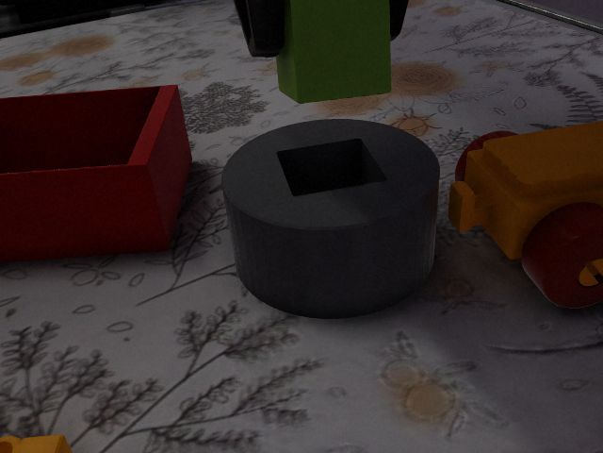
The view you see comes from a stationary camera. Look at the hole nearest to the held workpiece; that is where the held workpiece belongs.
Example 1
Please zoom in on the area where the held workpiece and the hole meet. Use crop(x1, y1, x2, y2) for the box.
crop(200, 0, 540, 340)
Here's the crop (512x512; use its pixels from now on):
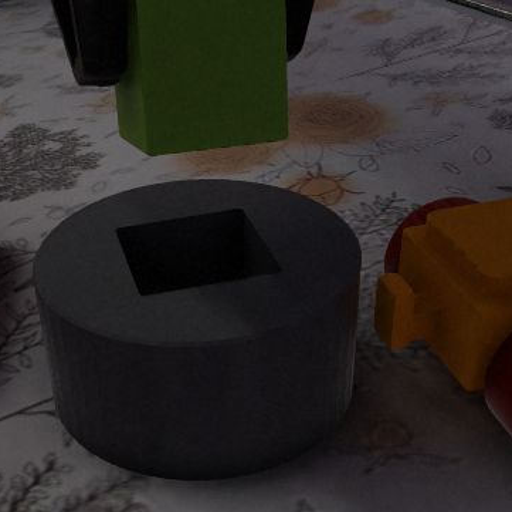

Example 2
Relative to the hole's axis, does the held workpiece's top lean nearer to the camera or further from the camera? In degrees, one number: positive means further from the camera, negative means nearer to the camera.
14

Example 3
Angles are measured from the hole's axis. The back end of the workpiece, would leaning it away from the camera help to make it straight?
No

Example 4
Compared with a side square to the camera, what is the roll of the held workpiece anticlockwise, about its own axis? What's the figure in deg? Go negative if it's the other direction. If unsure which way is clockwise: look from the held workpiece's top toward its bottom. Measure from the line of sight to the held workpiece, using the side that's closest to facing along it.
15

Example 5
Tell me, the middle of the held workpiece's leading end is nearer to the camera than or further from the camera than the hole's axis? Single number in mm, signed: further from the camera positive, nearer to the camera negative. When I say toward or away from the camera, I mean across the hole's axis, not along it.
-2
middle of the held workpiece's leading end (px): (199, 139)
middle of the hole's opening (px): (194, 248)
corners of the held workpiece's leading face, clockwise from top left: (118, 138), (243, 124), (290, 140), (147, 157)
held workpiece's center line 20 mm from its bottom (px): (192, 21)
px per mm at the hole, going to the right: 5.1
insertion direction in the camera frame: [0.07, 0.81, 0.58]
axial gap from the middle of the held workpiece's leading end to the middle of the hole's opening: 24 mm
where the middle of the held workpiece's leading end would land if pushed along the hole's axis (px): (204, 253)
